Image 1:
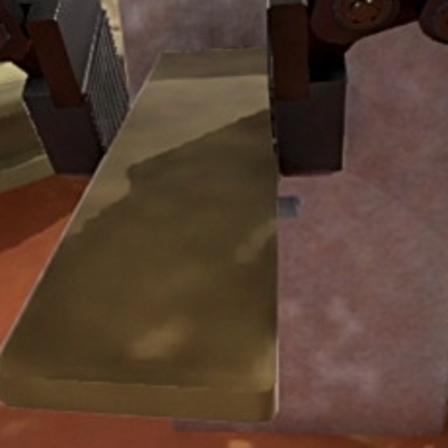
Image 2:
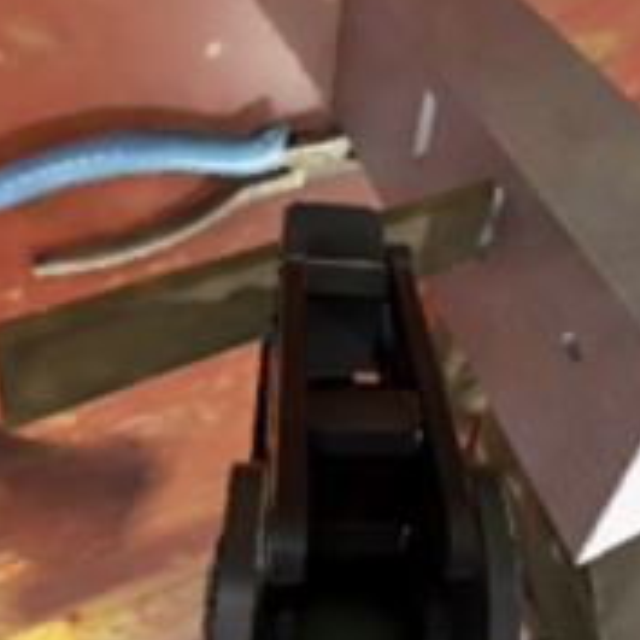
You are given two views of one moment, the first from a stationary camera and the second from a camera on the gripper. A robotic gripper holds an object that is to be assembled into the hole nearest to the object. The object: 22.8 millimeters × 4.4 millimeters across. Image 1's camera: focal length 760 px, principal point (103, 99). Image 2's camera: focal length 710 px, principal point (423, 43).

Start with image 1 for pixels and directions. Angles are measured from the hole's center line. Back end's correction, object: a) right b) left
a
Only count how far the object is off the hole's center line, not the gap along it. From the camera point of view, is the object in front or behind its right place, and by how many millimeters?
In front, 1.6 mm
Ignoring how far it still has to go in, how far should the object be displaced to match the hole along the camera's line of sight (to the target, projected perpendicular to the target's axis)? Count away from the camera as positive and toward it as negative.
+1.6 mm
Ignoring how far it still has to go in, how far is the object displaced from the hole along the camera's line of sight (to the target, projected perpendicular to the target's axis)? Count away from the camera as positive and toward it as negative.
-1.6 mm
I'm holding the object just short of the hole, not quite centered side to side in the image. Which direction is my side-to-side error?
Leftward.
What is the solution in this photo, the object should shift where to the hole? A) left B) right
B
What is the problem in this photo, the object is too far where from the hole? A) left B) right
A
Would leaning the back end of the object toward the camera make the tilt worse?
Yes
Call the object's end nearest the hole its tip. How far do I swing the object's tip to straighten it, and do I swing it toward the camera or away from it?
7°, toward the camera
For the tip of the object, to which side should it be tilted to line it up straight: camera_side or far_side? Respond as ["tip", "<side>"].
["tip", "camera_side"]
